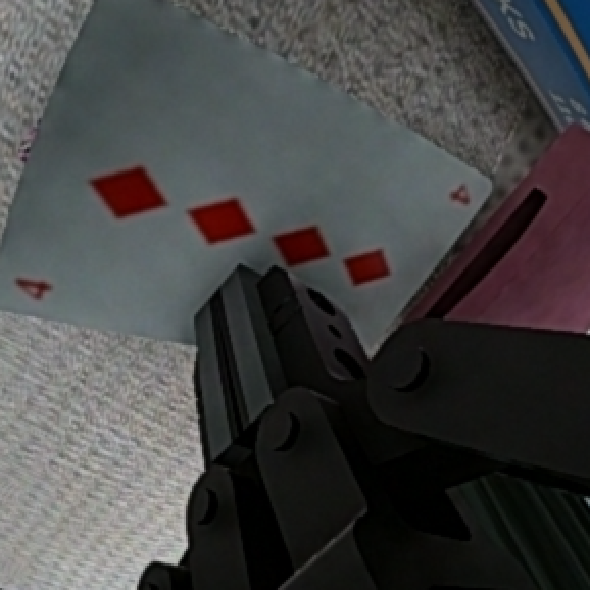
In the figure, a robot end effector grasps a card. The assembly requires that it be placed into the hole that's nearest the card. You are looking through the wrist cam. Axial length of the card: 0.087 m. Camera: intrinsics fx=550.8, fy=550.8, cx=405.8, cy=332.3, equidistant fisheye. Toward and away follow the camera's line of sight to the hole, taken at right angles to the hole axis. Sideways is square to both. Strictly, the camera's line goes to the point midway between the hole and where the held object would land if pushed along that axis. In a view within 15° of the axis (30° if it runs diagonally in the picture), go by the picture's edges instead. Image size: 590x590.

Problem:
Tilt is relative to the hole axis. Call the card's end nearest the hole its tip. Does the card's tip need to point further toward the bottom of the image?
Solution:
Yes
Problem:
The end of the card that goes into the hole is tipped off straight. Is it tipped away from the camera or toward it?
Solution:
toward
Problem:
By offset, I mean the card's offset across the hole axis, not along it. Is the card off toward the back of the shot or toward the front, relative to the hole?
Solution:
Toward the back
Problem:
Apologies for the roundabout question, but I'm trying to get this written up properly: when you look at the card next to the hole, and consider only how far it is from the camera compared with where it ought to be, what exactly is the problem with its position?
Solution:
It's too far from the camera
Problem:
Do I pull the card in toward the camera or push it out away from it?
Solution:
Pull it in toward the camera, 7.7 mm.
